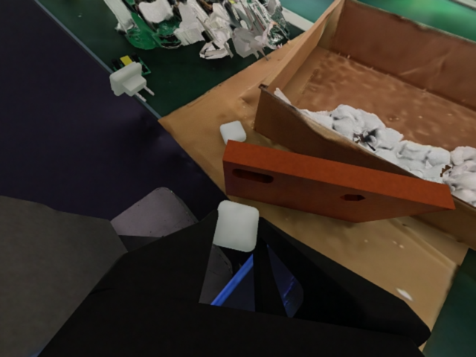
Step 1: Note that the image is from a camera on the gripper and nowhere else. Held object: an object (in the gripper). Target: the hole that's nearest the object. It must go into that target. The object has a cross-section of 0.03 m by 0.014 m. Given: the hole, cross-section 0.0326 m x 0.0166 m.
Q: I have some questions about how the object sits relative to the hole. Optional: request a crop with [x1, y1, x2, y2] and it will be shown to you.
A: [160, 140, 290, 270]
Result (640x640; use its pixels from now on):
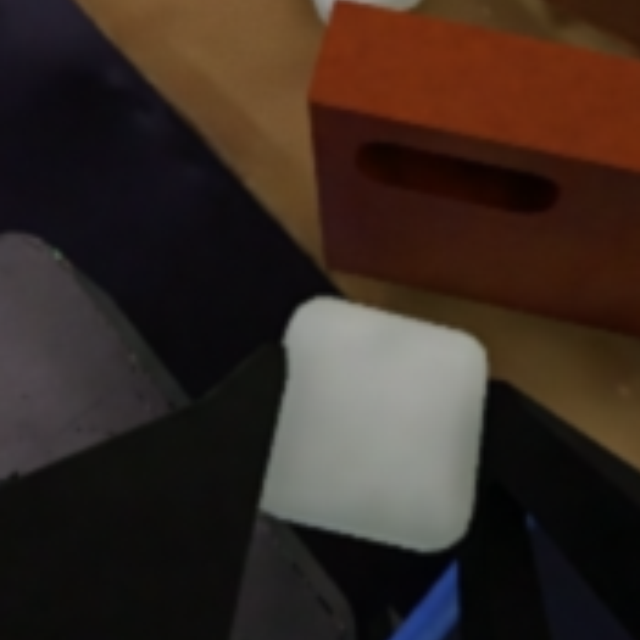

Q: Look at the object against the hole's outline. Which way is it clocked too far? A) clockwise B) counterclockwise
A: A

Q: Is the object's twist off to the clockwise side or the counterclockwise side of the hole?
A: clockwise

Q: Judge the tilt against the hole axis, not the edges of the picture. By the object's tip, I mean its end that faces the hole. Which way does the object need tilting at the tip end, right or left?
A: Right

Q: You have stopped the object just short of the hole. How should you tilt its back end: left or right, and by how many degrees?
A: Left, 2°

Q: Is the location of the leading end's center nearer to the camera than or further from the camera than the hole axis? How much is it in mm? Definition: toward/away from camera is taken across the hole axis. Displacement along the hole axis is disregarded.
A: further, 3 mm

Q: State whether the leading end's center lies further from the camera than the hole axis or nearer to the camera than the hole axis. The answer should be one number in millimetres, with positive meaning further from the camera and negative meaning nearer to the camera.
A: 3

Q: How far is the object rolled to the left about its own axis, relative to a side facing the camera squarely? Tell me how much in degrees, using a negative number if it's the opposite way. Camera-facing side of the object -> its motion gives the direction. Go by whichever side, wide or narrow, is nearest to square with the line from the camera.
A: -9

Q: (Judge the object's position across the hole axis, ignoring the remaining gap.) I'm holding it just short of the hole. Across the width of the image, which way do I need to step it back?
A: To the right.

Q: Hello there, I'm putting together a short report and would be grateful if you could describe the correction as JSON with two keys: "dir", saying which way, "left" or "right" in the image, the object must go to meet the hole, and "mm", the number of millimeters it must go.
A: {"dir": "right", "mm": 5}

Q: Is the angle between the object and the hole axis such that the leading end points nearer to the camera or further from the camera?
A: further
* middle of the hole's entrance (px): (455, 179)
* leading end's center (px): (391, 321)
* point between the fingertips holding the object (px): (375, 400)
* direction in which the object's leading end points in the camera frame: [0.17, -0.83, 0.54]
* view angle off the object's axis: 67 degrees

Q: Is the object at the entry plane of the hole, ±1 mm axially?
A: no
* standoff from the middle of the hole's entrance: 24 mm
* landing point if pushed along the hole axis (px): (421, 181)
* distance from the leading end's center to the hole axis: 6 mm
